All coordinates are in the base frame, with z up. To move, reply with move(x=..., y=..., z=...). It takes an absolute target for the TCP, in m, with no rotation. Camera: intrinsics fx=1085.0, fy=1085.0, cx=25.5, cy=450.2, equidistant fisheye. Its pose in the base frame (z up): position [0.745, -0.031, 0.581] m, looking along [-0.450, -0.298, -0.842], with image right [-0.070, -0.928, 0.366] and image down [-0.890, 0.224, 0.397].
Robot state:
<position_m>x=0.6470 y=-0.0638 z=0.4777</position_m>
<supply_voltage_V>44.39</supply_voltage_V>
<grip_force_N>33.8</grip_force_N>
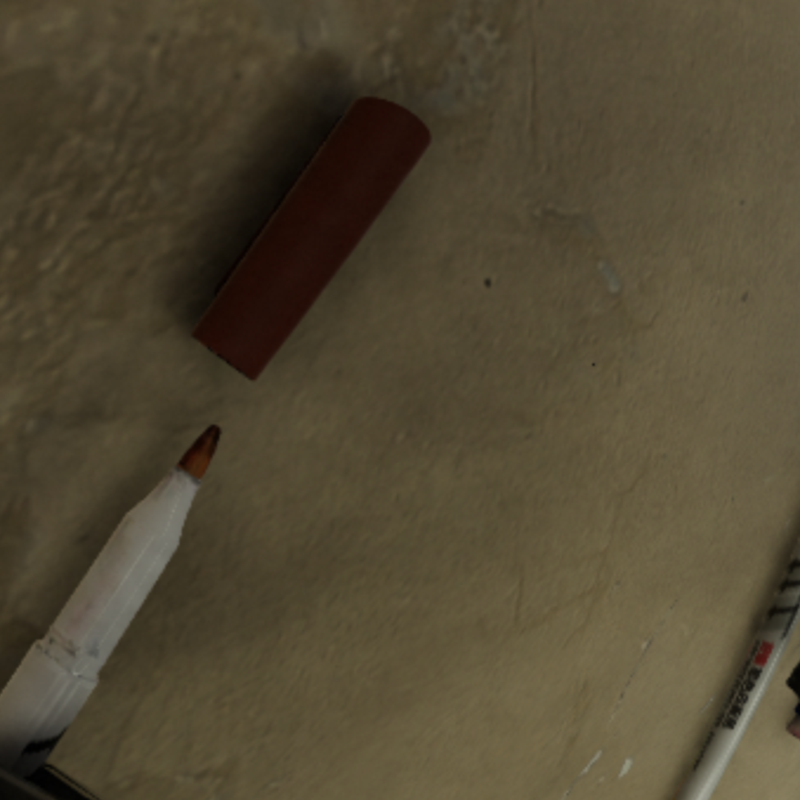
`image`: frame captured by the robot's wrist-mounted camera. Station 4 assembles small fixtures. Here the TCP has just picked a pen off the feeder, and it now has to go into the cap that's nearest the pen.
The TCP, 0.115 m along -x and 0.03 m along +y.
move(x=0.5320, y=-0.0338, z=0.4777)

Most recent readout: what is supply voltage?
44.39 V
